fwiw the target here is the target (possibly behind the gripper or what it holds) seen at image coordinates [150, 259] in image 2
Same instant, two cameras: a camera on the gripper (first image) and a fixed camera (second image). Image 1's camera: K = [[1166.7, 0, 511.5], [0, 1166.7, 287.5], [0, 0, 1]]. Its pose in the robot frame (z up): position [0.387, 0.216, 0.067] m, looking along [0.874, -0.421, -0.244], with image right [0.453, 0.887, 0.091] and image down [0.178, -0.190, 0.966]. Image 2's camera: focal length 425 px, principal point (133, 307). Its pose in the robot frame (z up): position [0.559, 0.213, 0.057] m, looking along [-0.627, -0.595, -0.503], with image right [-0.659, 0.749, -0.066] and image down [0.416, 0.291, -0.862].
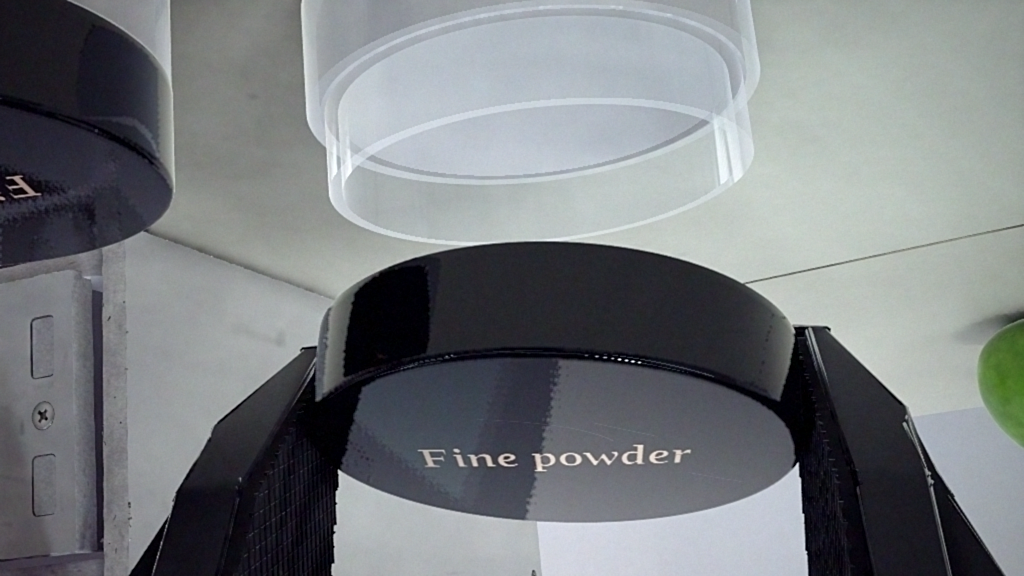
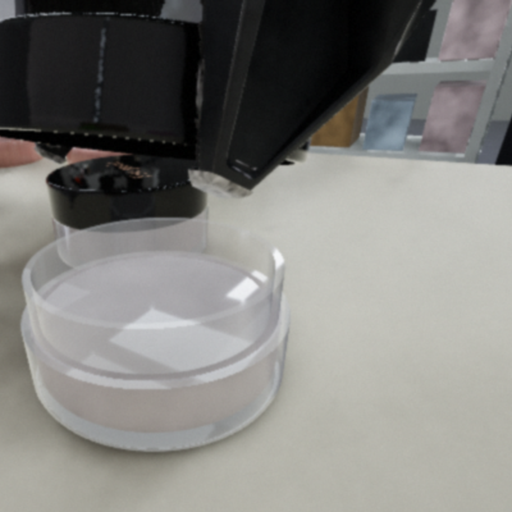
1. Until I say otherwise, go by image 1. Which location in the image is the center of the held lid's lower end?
(556, 356)
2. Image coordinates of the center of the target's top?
(541, 184)
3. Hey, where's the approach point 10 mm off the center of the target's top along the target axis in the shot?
(550, 268)
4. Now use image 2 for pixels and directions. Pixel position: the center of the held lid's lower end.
(139, 149)
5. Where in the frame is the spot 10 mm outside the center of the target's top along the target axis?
(148, 207)
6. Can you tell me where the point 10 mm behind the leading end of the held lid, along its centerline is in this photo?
(145, 82)
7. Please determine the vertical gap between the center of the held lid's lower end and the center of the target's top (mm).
19.8
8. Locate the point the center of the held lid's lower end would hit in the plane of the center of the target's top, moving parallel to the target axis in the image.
(145, 259)
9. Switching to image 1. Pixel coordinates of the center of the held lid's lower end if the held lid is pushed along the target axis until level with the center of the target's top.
(539, 187)
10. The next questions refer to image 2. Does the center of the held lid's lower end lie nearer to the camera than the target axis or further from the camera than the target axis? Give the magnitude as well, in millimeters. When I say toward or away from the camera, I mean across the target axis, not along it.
0.2 mm nearer
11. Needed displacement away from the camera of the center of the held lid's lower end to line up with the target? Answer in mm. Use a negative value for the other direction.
0.2
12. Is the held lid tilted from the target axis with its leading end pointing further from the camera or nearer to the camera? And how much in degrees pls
12° nearer
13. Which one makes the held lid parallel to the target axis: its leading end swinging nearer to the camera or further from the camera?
Further
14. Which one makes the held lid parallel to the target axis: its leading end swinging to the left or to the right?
Right
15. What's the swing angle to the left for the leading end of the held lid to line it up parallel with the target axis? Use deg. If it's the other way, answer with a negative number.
-9
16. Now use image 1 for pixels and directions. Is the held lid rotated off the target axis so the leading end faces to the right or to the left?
Right
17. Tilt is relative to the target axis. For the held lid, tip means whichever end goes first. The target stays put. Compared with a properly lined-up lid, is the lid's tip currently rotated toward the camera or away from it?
The tip is rotated 14° away from the camera.
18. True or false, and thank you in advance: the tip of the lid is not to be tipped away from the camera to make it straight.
True
